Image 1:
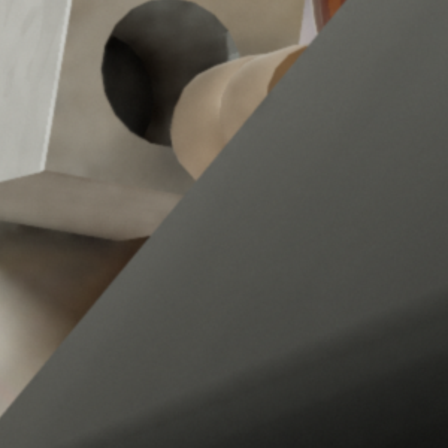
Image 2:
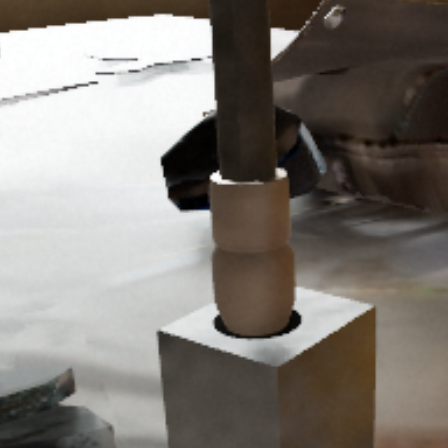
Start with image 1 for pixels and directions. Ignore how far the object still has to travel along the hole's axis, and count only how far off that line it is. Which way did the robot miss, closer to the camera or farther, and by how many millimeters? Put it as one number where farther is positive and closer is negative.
+1.6 mm
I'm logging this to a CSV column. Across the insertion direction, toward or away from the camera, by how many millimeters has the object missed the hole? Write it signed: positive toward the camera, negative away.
-1.6
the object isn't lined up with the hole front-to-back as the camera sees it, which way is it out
back, away from the camera
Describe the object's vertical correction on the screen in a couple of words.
Move it up
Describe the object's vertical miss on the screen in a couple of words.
Too far down
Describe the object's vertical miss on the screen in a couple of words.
Too far down
